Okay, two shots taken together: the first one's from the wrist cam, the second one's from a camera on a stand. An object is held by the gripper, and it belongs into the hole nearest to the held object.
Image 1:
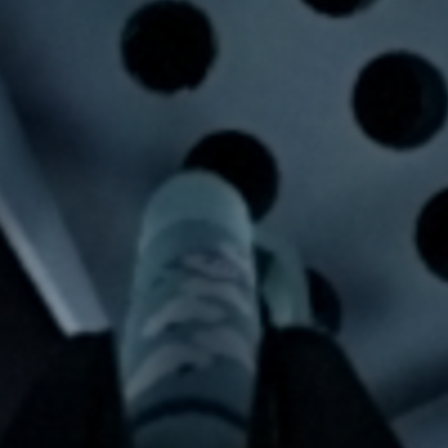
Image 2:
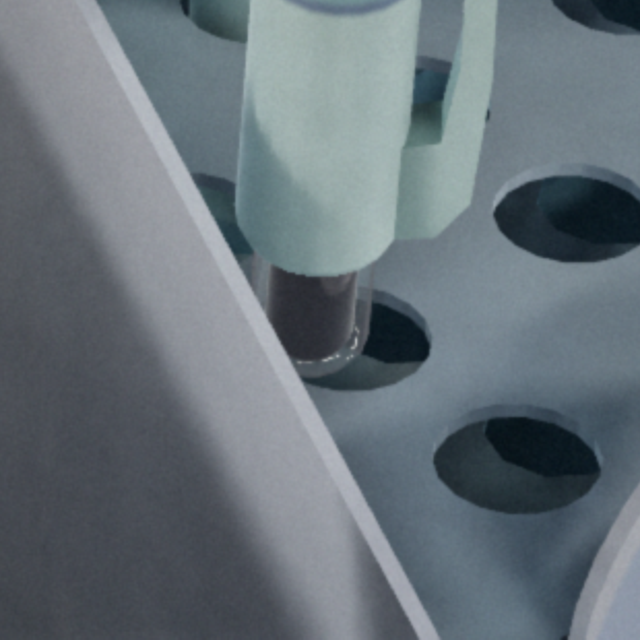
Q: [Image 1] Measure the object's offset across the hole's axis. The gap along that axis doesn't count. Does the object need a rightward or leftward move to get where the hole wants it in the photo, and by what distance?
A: Rightward, 3.8 mm
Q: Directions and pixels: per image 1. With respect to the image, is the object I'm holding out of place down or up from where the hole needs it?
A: down
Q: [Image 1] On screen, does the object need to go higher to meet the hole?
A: Yes
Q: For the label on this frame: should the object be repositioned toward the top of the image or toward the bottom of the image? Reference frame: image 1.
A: Top
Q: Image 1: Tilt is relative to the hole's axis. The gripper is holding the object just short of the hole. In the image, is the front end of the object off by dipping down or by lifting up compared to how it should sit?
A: up
